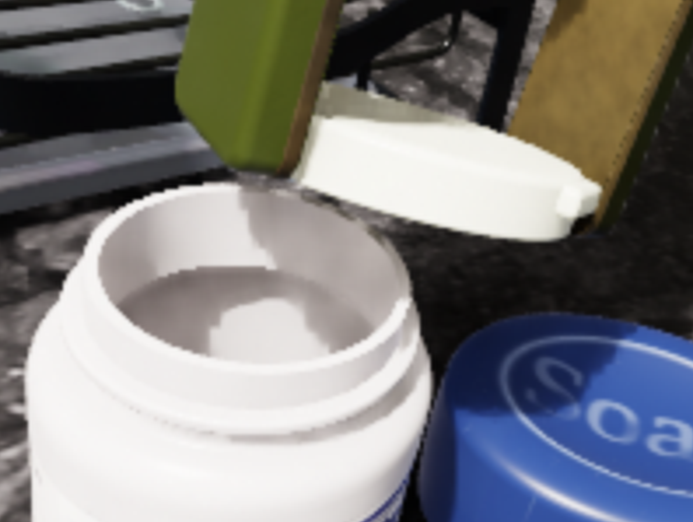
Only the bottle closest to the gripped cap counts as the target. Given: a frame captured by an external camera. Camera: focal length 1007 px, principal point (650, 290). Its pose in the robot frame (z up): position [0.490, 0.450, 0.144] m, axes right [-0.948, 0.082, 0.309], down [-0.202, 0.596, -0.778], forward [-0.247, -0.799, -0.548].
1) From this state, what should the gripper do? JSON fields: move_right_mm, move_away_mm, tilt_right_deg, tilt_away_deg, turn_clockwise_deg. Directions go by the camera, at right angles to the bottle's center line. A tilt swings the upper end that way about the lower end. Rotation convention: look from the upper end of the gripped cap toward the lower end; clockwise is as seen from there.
{"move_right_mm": -15.4, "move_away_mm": -7.4, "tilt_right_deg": -5, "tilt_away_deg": -21, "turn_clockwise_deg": 0}

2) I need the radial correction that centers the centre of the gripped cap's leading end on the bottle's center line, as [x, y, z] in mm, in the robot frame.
[14.8, 8.6, 0.0]

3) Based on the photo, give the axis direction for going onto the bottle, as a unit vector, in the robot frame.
[0.00, 0.00, -1.00]

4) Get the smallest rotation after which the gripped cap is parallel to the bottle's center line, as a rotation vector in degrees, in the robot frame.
[-22, 3, 0]

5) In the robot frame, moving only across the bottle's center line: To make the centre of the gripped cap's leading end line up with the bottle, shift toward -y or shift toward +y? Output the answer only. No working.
+y

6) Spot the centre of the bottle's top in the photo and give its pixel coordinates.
(257, 268)

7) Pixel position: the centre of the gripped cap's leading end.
(404, 182)

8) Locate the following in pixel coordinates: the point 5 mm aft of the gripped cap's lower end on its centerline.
(414, 144)

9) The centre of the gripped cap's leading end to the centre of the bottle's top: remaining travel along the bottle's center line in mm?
11.3 mm

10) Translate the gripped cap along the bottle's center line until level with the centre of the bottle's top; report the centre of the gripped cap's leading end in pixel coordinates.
(389, 254)
